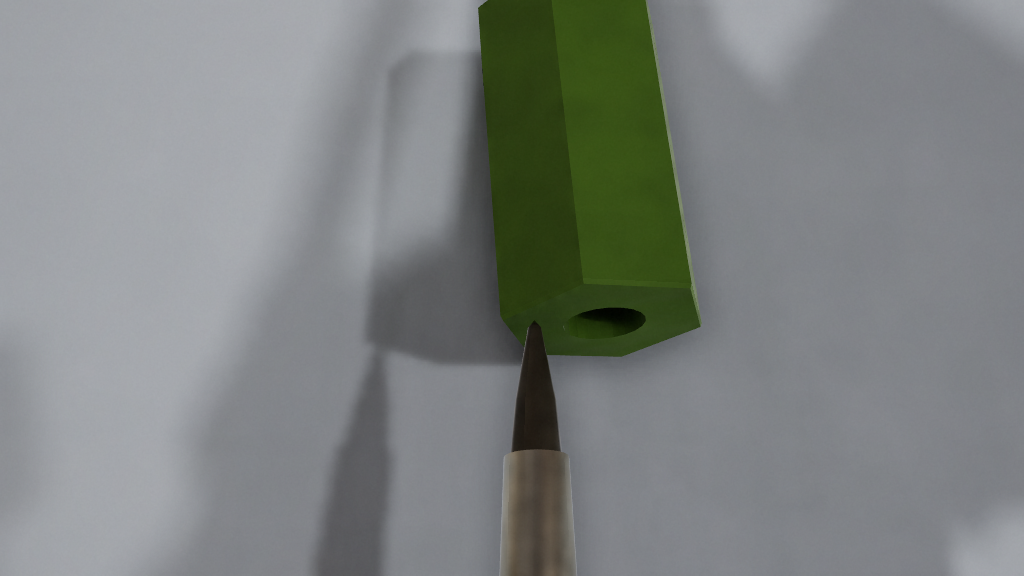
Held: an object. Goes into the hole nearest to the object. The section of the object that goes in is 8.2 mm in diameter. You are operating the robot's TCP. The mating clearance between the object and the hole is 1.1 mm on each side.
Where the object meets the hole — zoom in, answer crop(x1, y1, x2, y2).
crop(380, 100, 760, 480)
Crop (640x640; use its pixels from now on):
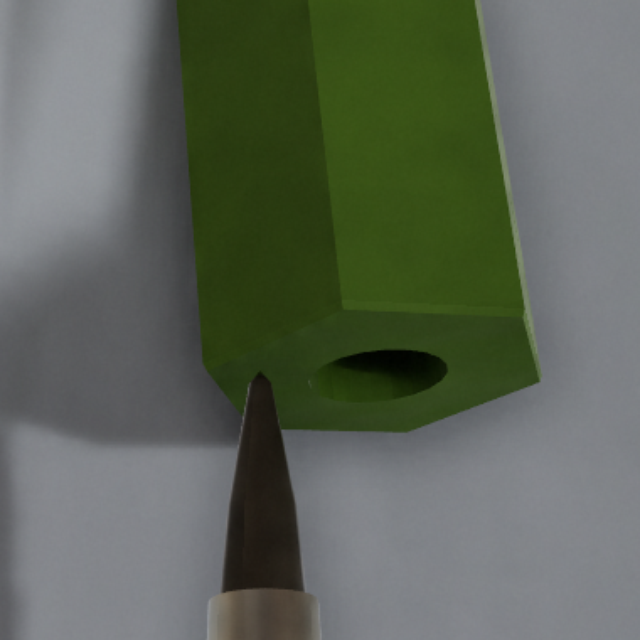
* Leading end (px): (260, 370)
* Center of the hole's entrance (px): (378, 376)
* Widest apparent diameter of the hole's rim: 139 px
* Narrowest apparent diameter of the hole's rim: 51 px
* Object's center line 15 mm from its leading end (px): (263, 575)
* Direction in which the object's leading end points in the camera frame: [0.00, -0.92, 0.39]
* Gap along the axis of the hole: 1 mm
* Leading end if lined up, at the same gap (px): (379, 391)
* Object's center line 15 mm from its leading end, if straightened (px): (278, 574)
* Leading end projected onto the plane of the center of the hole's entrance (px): (258, 355)

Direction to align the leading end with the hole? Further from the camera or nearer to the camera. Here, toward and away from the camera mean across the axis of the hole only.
Further

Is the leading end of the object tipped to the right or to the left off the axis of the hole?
Right

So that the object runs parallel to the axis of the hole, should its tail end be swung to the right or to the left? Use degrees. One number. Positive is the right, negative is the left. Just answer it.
4
